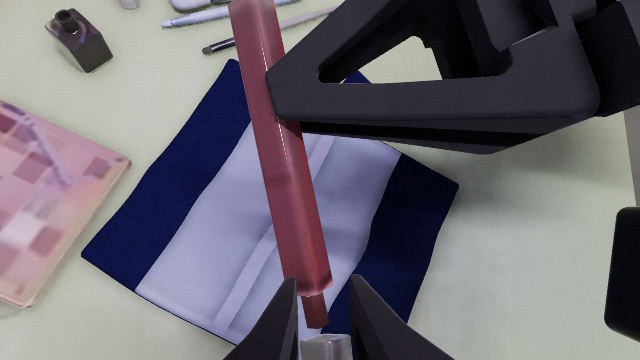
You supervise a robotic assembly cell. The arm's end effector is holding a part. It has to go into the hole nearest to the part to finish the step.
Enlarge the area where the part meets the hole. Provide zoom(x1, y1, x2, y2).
zoom(250, 240, 370, 360)
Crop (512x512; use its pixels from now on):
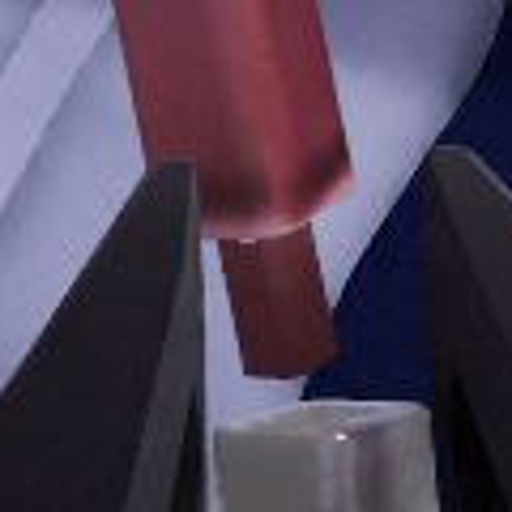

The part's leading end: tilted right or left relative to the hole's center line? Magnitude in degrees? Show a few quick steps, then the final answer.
Leading end at [290, 360]
20 mm back along its center line: [235, 94]
If it were straight, that would be at [270, 85]
The difference has a component of 34.0 px left
At about 13.19 px/mm, that's 34.0 / 13.19 = 2.6 mm
Its tail end leans asin(2.6 / 20) = 7° that way, so its leading end points right
Final answer: 7 degrees right

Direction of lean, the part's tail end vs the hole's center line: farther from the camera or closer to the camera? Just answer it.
closer

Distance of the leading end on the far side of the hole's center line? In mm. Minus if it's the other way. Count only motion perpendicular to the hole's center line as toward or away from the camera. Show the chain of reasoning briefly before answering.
Leading end at [290, 360], hole at [321, 414]
Gap along the axis ≈ 2.8 mm
Pushed straight in, it lands at [293, 400]
Its miss has a component of 16.1 px farther from the camera
Scale that way ≈ 2.06 px/mm
Offset = 16.1 / 2.06 = 7.8 mm
Final answer: 7.8

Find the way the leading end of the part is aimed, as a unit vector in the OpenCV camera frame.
[0.20, 0.98, -0.02]

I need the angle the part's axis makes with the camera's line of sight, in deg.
70

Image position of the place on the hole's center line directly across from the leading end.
[318, 371]
